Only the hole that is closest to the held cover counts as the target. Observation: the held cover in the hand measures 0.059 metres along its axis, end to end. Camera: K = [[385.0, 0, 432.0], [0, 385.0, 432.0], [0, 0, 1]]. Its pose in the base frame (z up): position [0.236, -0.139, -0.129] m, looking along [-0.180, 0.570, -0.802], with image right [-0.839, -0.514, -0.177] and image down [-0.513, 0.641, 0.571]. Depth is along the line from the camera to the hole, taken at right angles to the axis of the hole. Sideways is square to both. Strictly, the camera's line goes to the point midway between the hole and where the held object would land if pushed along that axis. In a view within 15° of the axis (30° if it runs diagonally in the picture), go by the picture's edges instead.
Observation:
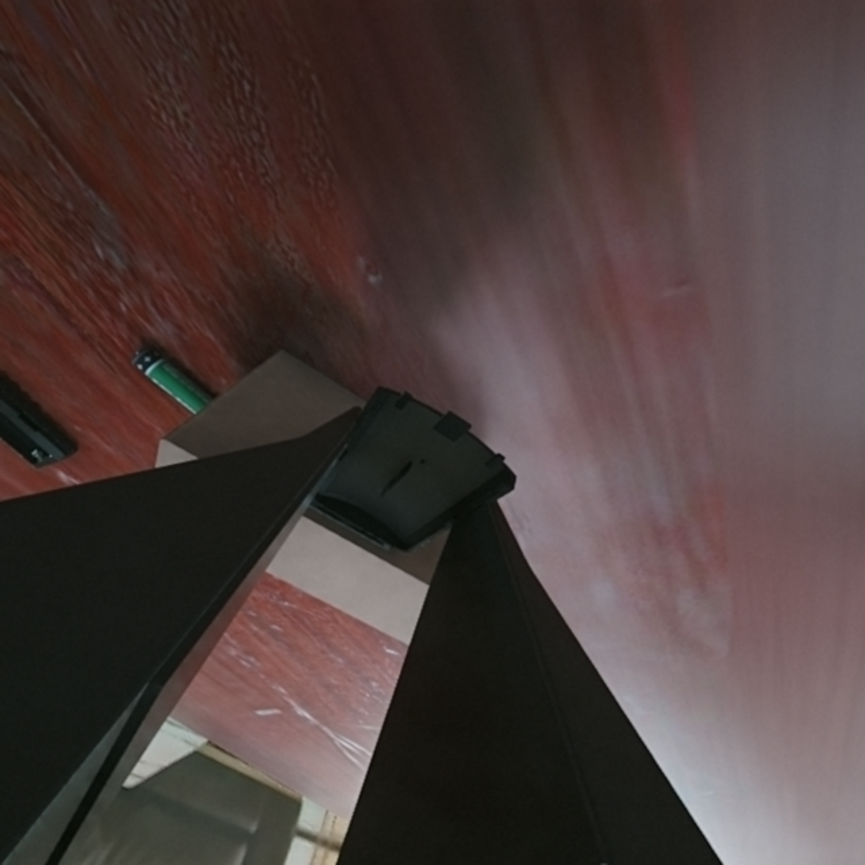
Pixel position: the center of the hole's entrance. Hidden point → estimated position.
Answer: [337, 505]
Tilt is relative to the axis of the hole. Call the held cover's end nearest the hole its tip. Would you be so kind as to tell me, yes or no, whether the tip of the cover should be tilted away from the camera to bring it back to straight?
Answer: No
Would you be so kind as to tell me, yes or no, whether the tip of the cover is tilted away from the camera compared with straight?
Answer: Yes
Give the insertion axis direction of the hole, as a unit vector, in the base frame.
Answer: [0.00, 1.00, 0.00]
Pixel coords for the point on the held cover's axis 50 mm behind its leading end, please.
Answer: [436, 445]
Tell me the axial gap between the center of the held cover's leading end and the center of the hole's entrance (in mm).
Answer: 3.3 mm
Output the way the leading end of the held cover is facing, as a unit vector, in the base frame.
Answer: [0.01, 0.97, -0.23]
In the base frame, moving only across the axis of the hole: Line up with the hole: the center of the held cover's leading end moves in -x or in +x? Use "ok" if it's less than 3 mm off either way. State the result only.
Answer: +x
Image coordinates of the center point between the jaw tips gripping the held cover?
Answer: [416, 468]
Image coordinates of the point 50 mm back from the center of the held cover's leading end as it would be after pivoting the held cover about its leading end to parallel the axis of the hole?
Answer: [445, 414]
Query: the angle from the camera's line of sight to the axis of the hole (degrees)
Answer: 39°
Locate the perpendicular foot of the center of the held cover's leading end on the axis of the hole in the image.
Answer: [341, 499]
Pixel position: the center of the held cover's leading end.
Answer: [362, 518]
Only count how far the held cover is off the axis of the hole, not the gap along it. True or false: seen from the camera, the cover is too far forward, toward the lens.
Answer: True
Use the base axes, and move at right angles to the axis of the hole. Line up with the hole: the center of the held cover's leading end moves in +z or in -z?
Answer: -z
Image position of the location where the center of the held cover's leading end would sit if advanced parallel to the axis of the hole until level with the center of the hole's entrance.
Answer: [358, 523]
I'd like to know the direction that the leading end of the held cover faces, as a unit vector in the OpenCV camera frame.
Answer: [-0.47, 0.49, 0.73]
